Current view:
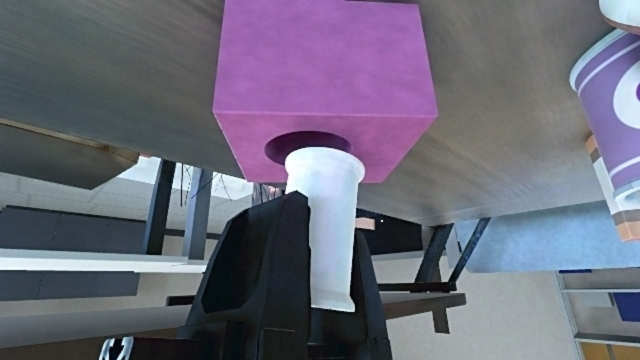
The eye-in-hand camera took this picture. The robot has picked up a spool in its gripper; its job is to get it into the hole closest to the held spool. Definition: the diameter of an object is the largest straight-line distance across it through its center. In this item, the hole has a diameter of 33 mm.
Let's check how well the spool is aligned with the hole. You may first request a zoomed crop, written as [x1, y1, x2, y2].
[240, 70, 450, 280]
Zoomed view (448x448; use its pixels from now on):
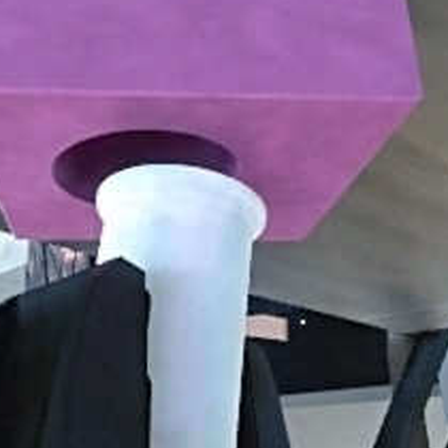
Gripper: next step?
Swing the spool's back end 9 degrees right and 5 degrees farther from the camera, pivoting on its leading end. Shift the spool 6.0 mm left. Then push it straight in.
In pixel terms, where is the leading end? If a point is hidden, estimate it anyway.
(181, 207)
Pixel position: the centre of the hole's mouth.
(146, 175)
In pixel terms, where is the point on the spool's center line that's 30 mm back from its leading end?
(158, 378)
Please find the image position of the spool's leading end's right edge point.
(265, 217)
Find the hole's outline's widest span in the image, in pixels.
187 px
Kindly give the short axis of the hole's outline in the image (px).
81 px
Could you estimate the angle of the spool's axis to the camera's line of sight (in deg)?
63 degrees
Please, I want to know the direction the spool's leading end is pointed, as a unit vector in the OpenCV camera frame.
[0.12, -0.90, 0.41]
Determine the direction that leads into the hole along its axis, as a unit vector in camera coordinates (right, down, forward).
[-0.02, -0.94, 0.34]
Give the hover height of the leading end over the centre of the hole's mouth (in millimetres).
5.9 mm
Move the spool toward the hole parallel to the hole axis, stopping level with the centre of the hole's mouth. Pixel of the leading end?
(180, 177)
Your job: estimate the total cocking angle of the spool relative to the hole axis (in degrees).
10 degrees
